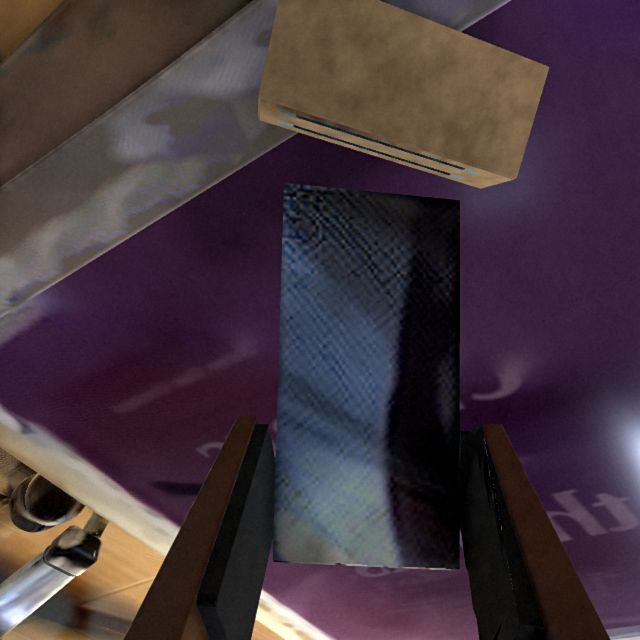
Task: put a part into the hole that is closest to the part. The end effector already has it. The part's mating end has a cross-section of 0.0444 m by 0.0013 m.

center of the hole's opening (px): (383, 143)
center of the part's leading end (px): (372, 190)
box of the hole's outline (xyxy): [295, 114, 462, 170]
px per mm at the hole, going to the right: 4.0
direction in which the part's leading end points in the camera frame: [0.04, -0.99, 0.16]
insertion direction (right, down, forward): [0.24, -0.96, -0.12]
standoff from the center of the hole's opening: 11.5 mm
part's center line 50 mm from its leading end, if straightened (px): (325, 379)
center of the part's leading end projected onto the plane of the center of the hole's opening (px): (384, 143)
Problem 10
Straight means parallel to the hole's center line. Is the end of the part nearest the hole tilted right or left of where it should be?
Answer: left
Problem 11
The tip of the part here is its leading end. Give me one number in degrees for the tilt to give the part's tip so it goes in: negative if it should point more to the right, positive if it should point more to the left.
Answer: -12°
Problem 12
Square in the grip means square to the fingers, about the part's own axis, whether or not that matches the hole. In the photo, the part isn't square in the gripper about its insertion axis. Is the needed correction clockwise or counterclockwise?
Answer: Counterclockwise
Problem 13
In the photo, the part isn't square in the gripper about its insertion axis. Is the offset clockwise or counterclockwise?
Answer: Clockwise
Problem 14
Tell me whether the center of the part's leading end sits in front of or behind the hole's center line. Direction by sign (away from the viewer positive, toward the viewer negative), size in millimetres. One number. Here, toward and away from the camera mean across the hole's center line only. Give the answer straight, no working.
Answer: -0.6
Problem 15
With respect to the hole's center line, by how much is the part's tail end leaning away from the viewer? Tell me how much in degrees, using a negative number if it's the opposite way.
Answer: -16
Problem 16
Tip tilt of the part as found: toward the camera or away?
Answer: As found, the tip is tilted 16° away from the camera.
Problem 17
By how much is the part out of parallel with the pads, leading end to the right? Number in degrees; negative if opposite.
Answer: 1
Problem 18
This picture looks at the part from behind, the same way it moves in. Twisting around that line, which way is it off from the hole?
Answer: Counterclockwise.
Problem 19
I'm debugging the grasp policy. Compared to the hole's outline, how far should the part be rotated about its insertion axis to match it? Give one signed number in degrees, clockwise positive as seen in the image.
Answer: 8°
